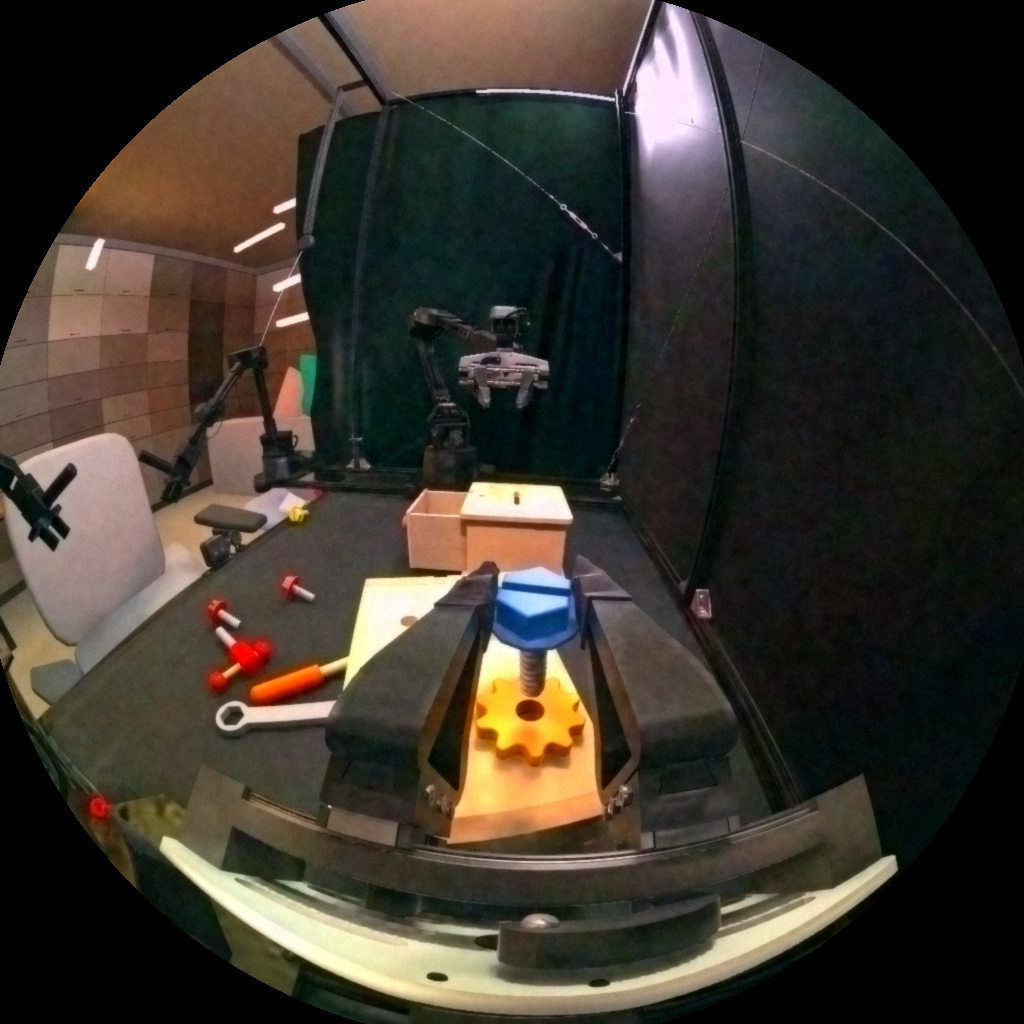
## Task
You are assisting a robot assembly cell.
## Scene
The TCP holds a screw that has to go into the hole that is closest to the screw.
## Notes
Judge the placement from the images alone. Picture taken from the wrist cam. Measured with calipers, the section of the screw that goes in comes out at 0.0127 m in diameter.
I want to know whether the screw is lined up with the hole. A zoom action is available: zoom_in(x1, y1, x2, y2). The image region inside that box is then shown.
zoom_in(410, 560, 580, 730)
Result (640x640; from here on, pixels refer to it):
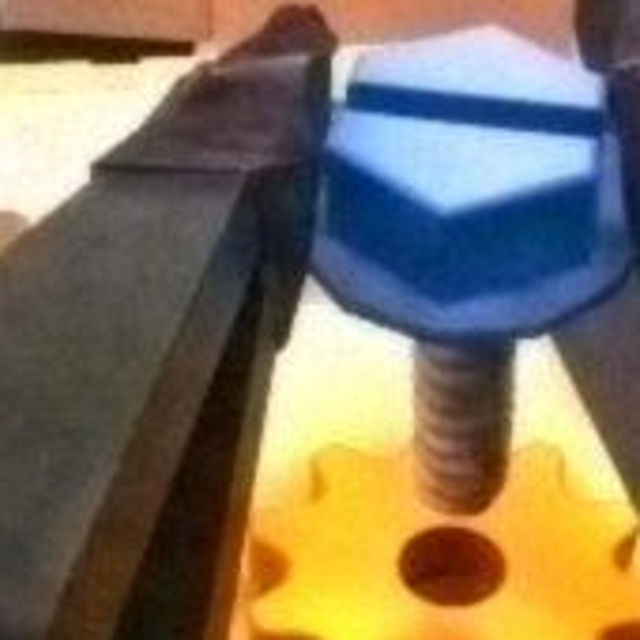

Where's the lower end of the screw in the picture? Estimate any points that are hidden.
(460, 480)

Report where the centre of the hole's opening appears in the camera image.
(452, 565)

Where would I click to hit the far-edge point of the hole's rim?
(457, 526)

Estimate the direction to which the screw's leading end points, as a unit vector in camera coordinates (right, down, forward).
[0.02, 0.88, 0.47]

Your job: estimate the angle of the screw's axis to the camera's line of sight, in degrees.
35°

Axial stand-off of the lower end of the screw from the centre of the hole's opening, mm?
16.7 mm

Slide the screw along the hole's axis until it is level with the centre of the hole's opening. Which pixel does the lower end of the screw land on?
(449, 565)

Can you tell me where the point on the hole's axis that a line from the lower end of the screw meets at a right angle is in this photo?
(463, 480)

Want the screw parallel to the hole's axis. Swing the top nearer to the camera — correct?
No

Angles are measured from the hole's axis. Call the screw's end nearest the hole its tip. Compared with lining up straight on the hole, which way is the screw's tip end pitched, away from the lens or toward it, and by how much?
Away from the lens, 8°

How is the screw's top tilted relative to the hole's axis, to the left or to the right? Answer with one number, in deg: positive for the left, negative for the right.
3

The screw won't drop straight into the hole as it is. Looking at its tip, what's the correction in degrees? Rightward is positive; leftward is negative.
-3°
